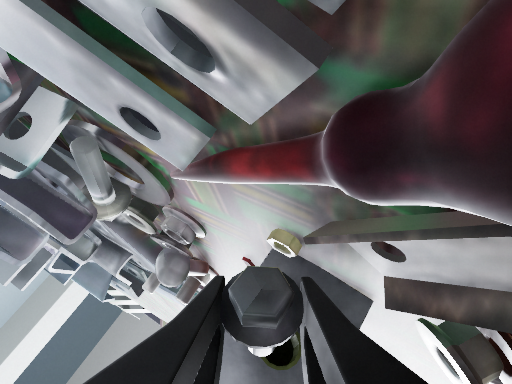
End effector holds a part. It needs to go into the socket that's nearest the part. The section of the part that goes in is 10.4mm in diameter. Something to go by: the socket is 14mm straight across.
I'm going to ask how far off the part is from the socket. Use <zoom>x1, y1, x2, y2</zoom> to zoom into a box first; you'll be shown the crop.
<zoom>200, 254, 330, 384</zoom>
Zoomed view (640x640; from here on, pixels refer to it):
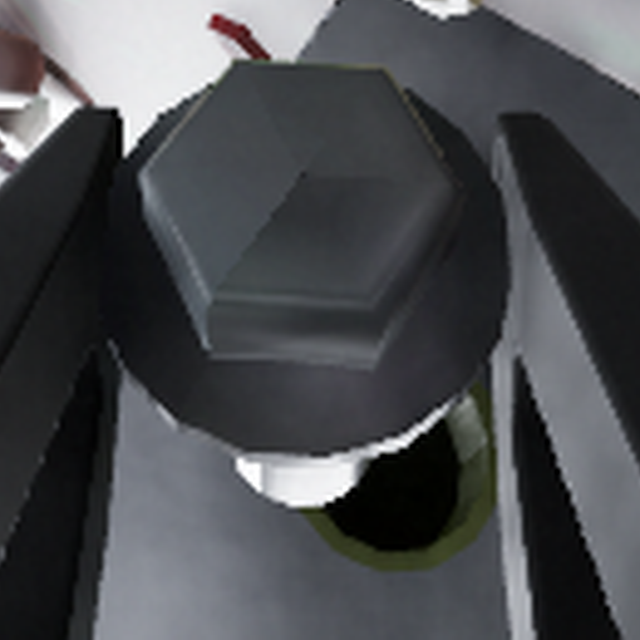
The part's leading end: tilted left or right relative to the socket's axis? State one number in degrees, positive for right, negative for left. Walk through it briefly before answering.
Leading end at (303, 436)
30 mm back along its center line: (302, 227)
If it were straight, that would be at (310, 386)
The difference has a component of 6.7 px left
At about 17.65 px/mm, that's 6.7 / 17.65 = 0.4 mm
Its tail end leans asin(0.4 / 30) = 1° that way, so its leading end points right
=> 1
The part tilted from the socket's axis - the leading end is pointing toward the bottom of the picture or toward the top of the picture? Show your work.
Leading end at (303, 436)
30 mm back along its center line: (302, 227)
If it were straight, that would be at (310, 386)
The difference has a component of 163.3 px toward the top of the picture
At about 18.5 px/mm, that's 163.3 / 18.5 = 8.8 mm
Its tail end leans asin(8.8 / 30) = 17° that way, so its leading end points toward the bottom of the picture
=> down
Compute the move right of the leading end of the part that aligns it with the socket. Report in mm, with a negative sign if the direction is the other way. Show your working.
Leading end at (303, 436), socket at (395, 449)
Gap along the axis ≈ 9.2 mm
Pushed straight in, it lands at (302, 447)
Its miss has a component of 93.1 px left
Scale that way ≈ 13.31 px/mm
Offset = 93.1 / 13.31 = 7.0 mm
=> 7.0
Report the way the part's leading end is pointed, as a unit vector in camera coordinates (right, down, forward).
[0.01, 0.71, 0.71]
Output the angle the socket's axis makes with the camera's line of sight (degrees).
6°
